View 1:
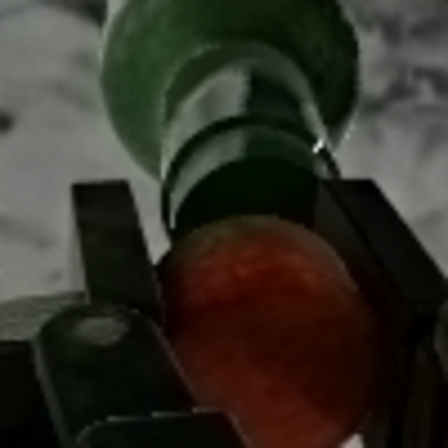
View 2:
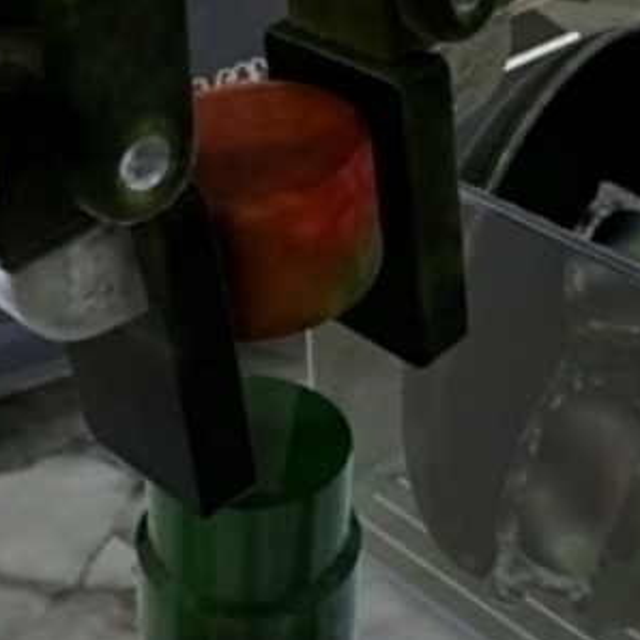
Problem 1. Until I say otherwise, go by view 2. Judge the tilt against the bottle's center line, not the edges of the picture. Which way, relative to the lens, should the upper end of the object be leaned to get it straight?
Away from the lens
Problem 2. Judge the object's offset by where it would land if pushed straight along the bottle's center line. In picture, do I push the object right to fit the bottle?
No
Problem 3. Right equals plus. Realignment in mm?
-1 mm
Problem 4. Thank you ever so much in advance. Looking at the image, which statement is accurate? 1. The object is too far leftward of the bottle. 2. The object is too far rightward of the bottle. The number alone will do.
2
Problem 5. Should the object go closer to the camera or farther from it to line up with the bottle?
Closer
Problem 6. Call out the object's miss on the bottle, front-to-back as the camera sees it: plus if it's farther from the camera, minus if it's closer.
+3 mm
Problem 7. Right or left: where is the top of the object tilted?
left
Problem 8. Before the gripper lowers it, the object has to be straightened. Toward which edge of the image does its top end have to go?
Right
